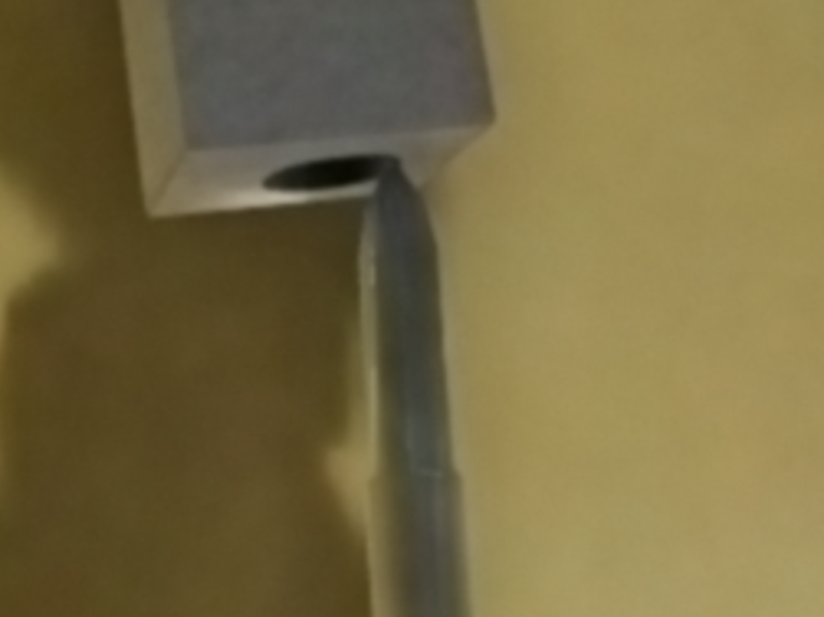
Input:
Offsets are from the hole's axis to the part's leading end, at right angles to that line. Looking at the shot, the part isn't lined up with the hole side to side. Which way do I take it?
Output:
Left
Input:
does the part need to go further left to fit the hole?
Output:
yes
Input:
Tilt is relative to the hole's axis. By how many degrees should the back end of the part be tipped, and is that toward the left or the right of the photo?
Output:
5°, toward the right.
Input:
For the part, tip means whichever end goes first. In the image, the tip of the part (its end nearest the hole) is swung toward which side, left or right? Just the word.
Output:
right
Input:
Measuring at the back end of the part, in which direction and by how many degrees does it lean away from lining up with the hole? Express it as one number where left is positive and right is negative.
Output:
+5°
